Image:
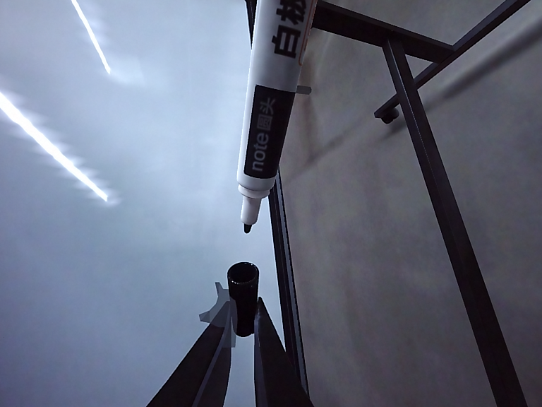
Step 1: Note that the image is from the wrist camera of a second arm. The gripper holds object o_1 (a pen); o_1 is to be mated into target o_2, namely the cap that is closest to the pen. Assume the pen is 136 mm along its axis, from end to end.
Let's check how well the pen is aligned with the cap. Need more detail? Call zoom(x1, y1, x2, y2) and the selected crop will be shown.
zoom(170, 170, 310, 310)
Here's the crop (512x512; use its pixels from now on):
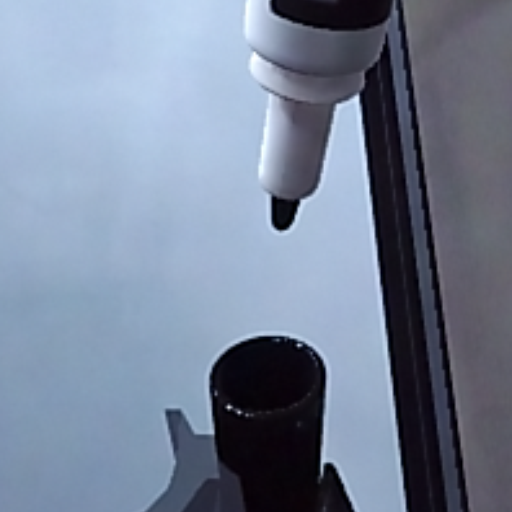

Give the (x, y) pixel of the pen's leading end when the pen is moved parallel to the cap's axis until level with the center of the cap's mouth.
(280, 322)

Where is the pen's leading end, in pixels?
(280, 229)

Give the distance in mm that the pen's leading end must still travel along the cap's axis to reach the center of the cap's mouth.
15 mm

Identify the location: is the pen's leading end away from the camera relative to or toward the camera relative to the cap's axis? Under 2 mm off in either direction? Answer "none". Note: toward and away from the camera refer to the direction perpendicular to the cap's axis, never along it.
Away

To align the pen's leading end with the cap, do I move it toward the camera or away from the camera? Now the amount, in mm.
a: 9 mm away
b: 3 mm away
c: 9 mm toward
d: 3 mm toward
c

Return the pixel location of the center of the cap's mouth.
(268, 373)

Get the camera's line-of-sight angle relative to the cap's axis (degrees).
47

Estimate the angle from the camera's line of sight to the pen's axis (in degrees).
49

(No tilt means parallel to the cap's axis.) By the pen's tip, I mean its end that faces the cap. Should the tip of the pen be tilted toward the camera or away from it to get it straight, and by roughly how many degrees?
Toward the camera, 8°

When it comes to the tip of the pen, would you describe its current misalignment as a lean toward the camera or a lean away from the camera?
Away

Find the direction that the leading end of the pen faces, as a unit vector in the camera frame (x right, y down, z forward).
[-0.19, 0.83, 0.53]

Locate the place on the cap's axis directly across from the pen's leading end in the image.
(267, 274)

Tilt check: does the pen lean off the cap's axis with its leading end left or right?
Left

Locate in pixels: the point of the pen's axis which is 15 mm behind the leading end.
(297, 130)

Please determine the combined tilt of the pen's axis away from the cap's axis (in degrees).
11
